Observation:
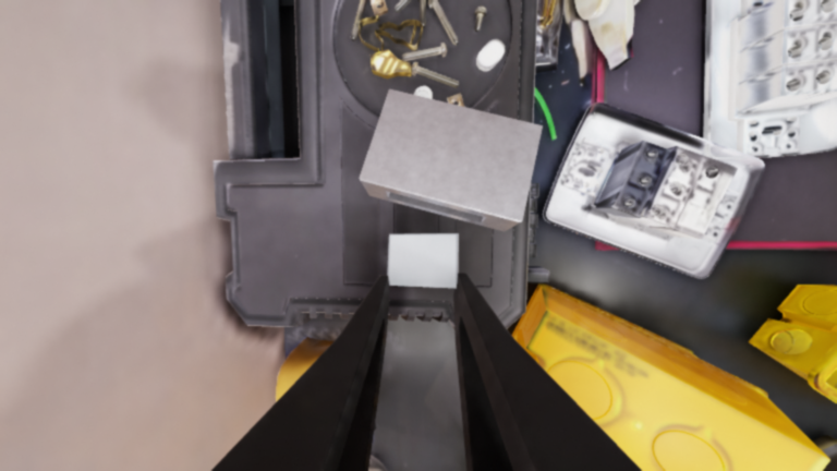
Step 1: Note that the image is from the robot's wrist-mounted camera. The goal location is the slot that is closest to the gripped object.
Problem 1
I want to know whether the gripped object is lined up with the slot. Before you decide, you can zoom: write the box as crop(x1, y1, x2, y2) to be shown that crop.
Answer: crop(330, 140, 530, 340)
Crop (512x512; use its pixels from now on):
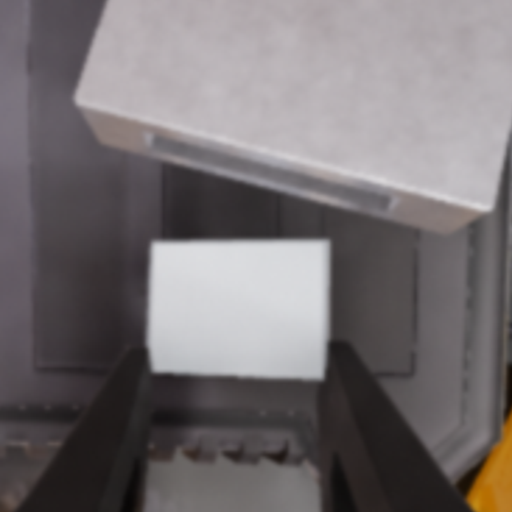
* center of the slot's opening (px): (268, 172)
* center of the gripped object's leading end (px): (238, 241)
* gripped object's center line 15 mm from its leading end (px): (235, 339)
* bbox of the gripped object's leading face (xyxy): [151, 239, 328, 243]
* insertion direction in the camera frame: [0.27, -0.95, 0.16]
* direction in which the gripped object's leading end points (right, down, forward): [0.03, -0.99, 0.14]
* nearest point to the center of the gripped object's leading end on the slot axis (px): (256, 216)
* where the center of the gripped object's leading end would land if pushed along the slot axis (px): (247, 207)

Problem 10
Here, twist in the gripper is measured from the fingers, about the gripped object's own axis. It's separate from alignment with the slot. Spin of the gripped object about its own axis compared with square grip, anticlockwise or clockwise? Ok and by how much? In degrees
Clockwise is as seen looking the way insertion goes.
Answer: 14.3° anticlockwise

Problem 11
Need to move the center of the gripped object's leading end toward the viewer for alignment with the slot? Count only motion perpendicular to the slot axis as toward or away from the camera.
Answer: yes

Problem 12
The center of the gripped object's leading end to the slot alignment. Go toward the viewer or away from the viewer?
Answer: toward

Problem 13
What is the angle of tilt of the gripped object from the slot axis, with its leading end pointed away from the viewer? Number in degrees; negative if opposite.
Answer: -1.3

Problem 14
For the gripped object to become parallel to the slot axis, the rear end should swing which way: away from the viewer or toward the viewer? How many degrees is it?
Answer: 1.3° toward

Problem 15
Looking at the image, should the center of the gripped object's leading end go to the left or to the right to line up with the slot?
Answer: right

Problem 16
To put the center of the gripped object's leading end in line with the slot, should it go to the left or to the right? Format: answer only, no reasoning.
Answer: right

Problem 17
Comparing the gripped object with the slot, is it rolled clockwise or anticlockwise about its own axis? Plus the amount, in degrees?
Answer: 12.8° anticlockwise

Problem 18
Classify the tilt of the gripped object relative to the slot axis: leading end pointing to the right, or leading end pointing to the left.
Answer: left

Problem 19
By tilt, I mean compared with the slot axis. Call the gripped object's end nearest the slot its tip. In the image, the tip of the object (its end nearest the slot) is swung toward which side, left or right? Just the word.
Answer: left

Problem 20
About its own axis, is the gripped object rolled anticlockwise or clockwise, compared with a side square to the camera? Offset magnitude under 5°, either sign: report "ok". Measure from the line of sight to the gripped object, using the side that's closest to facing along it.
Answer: anticlockwise
